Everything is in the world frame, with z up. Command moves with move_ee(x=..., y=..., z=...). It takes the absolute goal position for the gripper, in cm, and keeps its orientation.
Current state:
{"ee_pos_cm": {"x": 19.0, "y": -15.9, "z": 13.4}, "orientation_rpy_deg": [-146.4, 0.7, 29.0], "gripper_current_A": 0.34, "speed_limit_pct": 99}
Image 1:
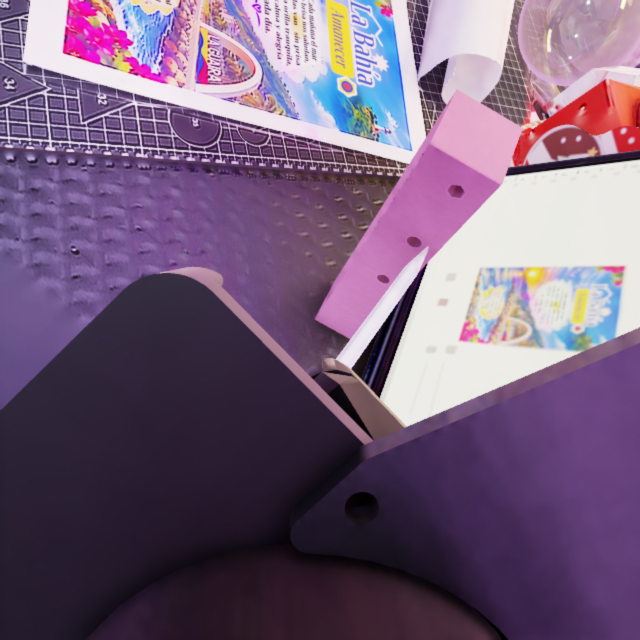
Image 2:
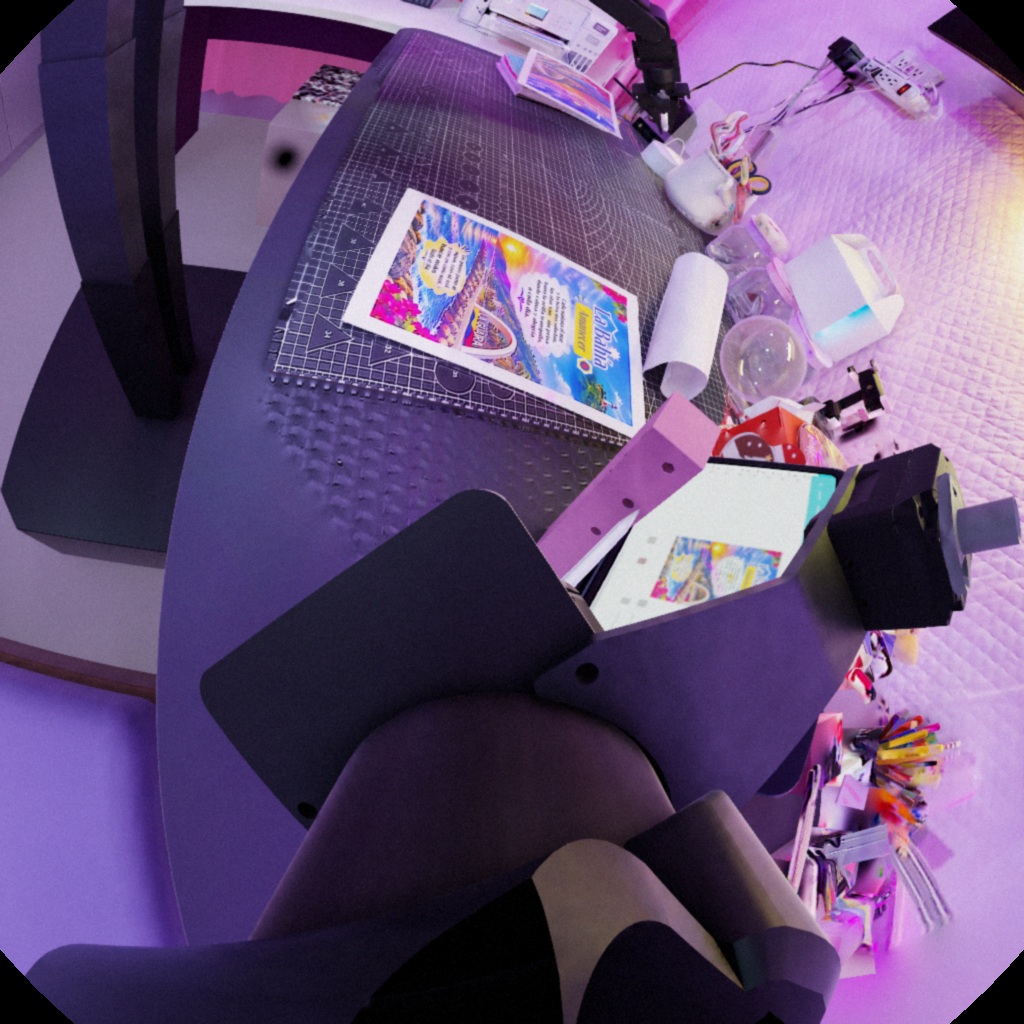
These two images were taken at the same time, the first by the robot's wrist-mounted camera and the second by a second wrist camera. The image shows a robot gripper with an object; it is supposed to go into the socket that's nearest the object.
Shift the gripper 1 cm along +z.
move_ee(x=19.0, y=-15.9, z=14.4)
